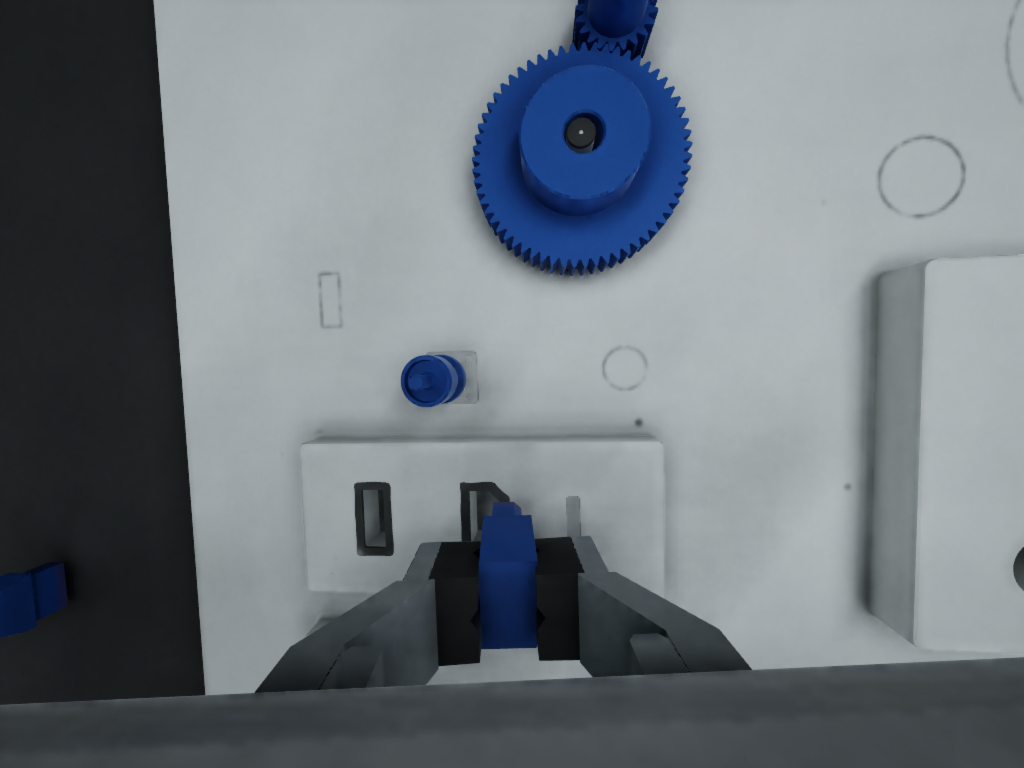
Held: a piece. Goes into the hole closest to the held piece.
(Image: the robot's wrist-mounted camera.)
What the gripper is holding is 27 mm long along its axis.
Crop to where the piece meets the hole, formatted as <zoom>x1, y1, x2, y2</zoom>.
<zoom>390, 410, 590, 610</zoom>
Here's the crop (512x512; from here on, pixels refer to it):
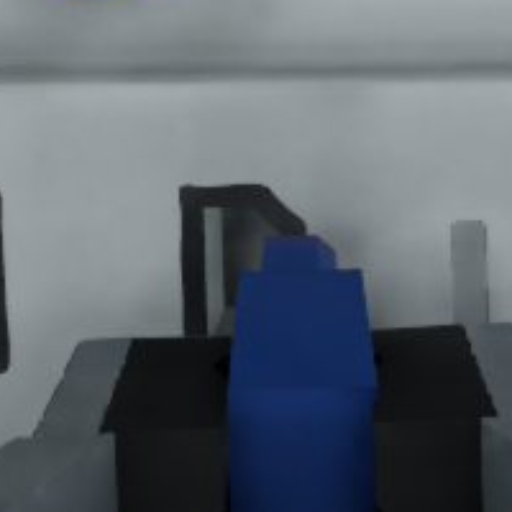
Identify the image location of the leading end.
(300, 303)
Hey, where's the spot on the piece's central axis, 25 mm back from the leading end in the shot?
(303, 485)
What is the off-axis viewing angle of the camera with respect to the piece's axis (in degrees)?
34 degrees
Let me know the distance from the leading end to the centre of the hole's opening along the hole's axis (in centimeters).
0.90 cm
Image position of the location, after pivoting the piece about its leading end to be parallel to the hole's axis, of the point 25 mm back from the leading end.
(268, 446)
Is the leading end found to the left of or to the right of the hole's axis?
Right
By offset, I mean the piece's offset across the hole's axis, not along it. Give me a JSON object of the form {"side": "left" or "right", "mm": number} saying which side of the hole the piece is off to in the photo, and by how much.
{"side": "right", "mm": 7.1}
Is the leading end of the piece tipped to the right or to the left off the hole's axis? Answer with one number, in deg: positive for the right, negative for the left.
-9
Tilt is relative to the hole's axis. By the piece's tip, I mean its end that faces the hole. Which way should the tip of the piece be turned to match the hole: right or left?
Right
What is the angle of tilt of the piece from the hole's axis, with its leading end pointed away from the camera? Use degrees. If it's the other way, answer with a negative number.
-6
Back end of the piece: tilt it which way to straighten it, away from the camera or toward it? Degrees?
Toward the camera, 6°
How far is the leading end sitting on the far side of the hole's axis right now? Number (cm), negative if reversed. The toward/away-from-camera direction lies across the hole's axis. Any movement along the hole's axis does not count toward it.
-0.41
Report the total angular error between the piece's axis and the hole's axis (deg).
10 degrees
